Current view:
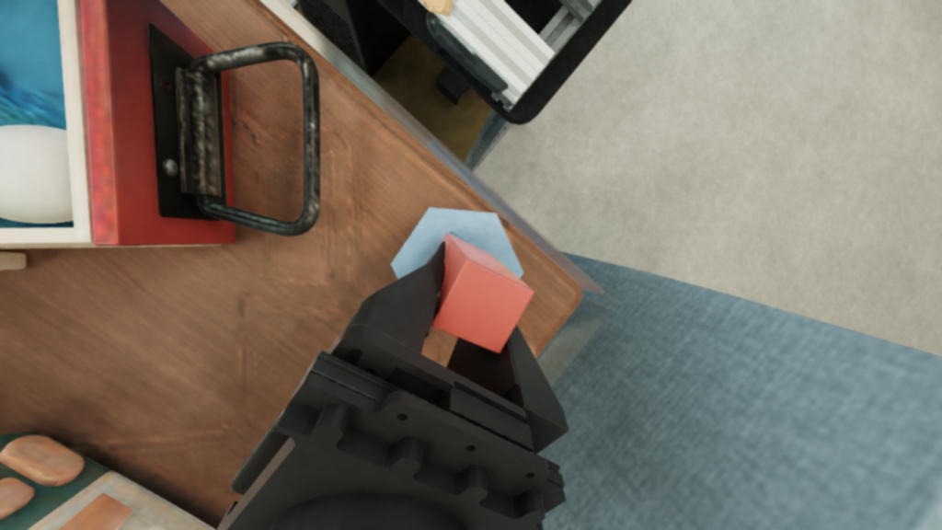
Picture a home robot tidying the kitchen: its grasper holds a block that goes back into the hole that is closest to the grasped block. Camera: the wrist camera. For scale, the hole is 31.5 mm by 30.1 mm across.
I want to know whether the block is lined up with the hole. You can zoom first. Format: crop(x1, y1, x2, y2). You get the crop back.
crop(380, 210, 510, 340)
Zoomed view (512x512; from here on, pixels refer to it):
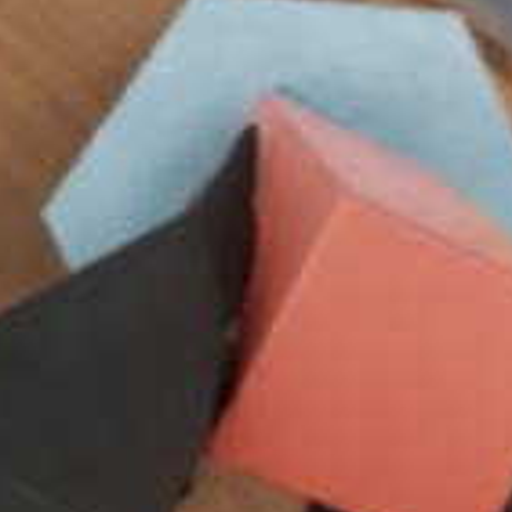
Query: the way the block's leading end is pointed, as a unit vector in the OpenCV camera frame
[-0.19, -0.25, 0.95]
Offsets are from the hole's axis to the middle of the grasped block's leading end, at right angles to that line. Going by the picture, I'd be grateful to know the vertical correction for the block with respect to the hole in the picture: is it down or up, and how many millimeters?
Down, 1.6 mm
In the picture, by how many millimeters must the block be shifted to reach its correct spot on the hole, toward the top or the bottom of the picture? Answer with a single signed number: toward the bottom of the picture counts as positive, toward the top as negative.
+1.6 mm
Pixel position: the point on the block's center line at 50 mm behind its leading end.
(388, 350)
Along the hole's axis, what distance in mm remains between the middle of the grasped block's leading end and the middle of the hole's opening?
Can't tell exactly from nearly end-on: probably 0 to 16 mm. A side view would settle it.
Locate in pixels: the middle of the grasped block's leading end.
(309, 223)
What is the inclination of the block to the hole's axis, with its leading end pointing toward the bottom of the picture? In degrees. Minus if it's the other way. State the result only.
-11
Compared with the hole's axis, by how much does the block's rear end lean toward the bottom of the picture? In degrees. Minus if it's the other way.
11
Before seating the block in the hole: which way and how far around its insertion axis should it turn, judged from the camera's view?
clockwise 8°
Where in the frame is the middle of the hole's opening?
(313, 231)
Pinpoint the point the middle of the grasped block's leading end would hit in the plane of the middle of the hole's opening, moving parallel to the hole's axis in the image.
(303, 219)
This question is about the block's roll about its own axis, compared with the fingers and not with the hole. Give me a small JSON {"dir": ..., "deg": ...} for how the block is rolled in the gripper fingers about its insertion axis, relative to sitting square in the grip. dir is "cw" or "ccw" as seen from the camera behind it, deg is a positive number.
{"dir": "ccw", "deg": 8}
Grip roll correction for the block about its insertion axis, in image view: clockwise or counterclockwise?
clockwise
